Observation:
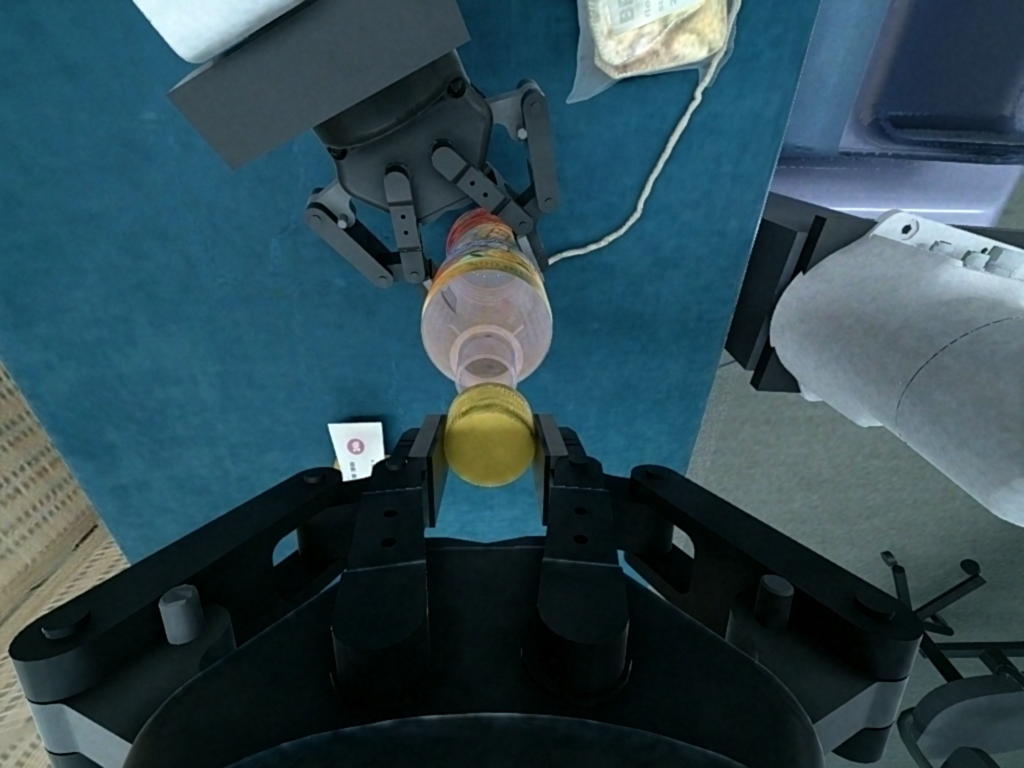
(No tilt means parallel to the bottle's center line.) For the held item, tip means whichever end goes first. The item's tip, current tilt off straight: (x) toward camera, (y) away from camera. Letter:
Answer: y

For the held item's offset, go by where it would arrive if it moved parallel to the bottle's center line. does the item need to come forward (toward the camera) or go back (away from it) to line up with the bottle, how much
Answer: forward, 1.9 mm

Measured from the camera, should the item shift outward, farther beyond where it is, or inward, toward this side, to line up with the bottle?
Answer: Inward

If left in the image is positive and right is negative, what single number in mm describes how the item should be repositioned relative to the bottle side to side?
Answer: +2.0 mm

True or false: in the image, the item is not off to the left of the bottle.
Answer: True
